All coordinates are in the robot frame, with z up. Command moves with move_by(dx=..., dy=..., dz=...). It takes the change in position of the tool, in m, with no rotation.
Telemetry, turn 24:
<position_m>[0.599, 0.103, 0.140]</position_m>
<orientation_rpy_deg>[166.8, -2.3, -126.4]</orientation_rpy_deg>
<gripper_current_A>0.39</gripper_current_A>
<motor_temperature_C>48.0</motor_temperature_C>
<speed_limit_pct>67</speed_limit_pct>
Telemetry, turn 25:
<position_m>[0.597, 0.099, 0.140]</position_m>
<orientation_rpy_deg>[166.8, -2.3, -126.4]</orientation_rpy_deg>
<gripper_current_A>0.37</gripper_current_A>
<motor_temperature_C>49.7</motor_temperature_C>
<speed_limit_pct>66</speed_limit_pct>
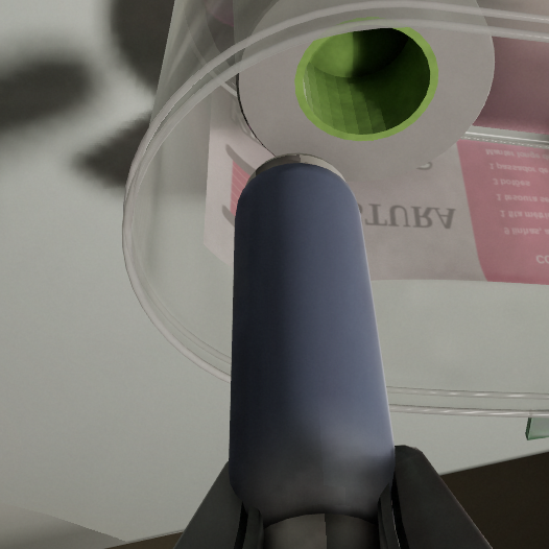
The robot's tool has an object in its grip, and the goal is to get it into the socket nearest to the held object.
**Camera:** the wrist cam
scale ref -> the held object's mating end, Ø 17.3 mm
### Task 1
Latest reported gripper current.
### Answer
0.37 A

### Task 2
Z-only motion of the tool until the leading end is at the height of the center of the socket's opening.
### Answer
move_by(dx=0.000, dy=0.000, dz=-0.022)

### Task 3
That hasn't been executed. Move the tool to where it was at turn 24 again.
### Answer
move_by(dx=0.002, dy=0.004, dz=0.000)
